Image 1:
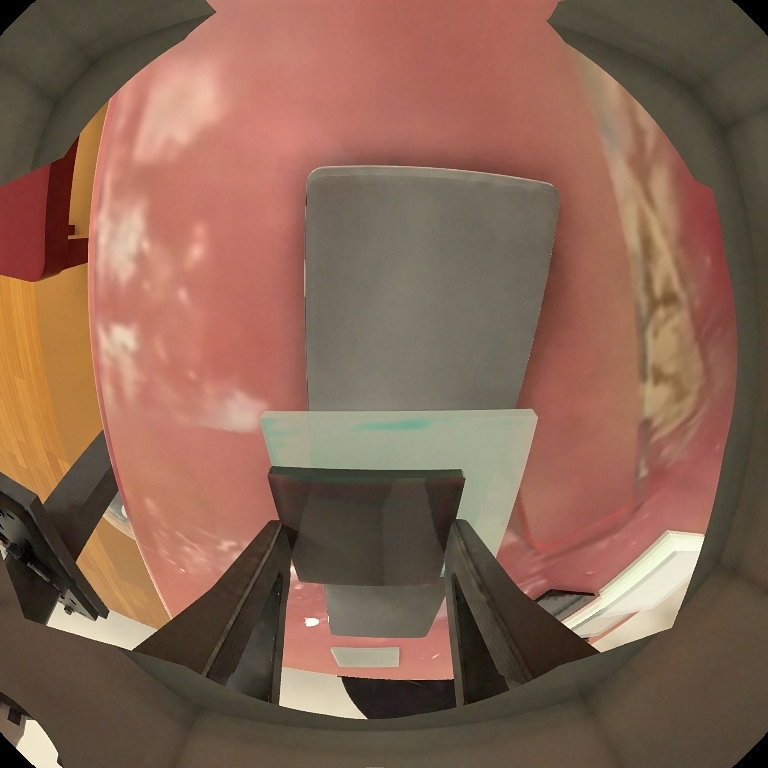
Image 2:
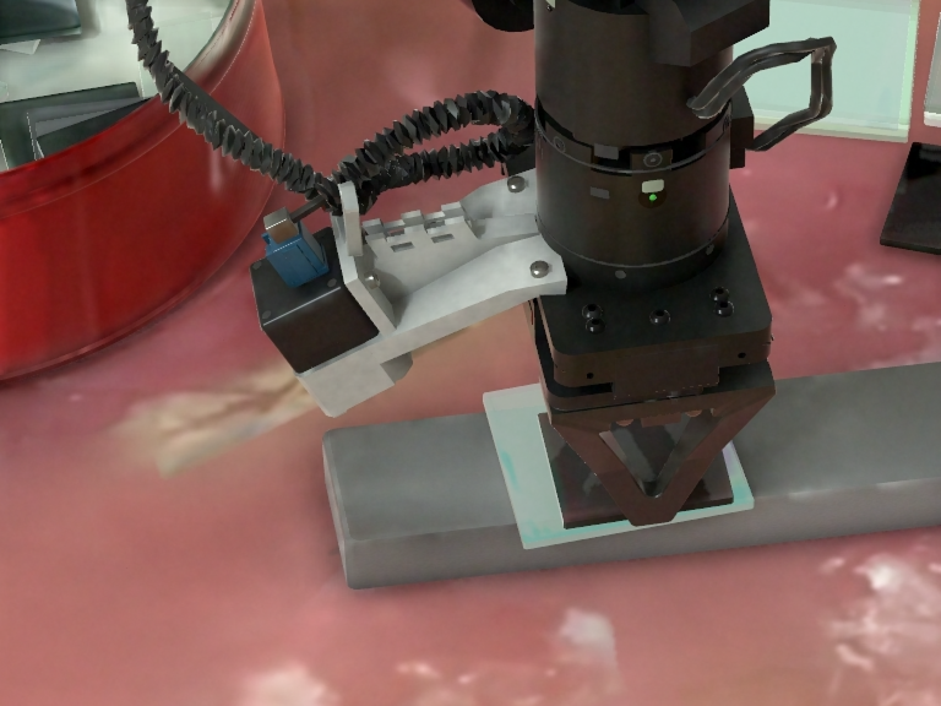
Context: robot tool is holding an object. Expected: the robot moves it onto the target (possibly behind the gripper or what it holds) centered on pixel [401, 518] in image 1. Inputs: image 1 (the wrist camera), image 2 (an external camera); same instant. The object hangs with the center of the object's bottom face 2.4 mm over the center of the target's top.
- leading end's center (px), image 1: (367, 535)
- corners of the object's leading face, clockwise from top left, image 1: (269, 465), (464, 467), (436, 578), (299, 577)
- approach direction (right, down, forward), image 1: [-0.02, -0.49, 0.87]
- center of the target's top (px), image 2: (614, 446)
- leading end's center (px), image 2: (636, 461)
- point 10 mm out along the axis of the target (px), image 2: (614, 424)
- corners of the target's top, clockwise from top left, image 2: (476, 392), (700, 353), (756, 502), (523, 544)
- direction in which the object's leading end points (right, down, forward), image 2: [0.03, 0.72, 0.69]
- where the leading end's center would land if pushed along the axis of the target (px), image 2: (636, 466)
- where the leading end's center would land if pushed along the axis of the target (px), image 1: (367, 529)

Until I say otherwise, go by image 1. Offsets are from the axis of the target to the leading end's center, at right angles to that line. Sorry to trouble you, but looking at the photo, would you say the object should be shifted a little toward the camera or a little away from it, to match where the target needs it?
toward

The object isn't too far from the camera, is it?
Yes, it is.

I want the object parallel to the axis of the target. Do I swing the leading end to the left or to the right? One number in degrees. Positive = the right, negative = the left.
0

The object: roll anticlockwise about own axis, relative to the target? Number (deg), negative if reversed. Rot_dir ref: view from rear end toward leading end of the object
-2
